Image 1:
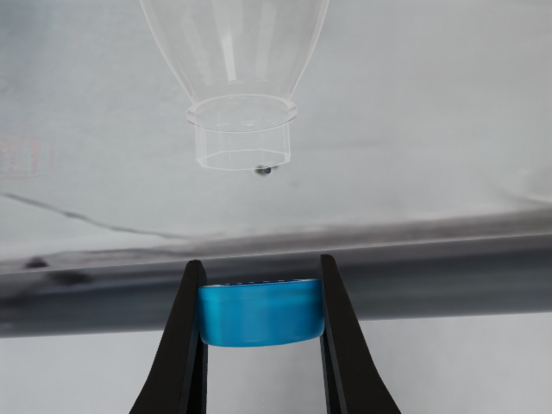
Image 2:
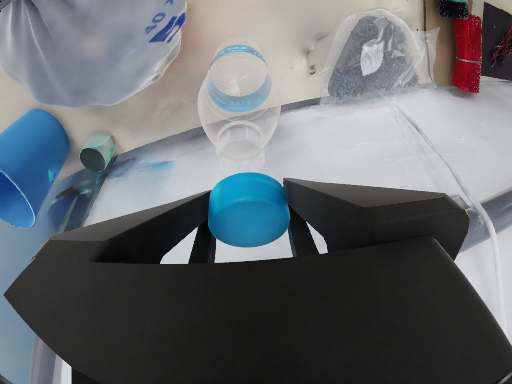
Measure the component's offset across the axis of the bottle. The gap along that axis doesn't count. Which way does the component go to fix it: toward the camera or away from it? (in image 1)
Away from the camera, 2.8 mm.
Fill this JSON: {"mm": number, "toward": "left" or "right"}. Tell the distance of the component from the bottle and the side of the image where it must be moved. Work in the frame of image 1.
{"mm": 2.3, "toward": "left"}
